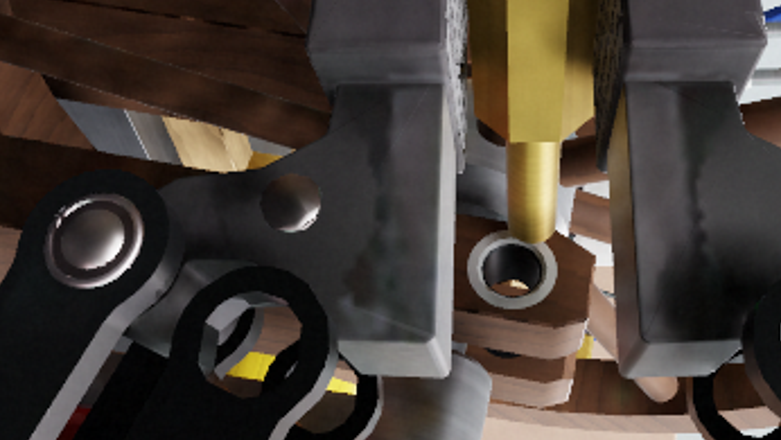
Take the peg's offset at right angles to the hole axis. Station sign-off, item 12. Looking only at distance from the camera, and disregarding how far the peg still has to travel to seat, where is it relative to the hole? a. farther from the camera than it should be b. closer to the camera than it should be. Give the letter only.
a
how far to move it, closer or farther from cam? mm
closer, 4.7 mm
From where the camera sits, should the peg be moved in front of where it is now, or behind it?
in front
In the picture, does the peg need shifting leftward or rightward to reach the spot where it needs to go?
It needs shifting leftward.
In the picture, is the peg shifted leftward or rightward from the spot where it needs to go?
It's shifted rightward.
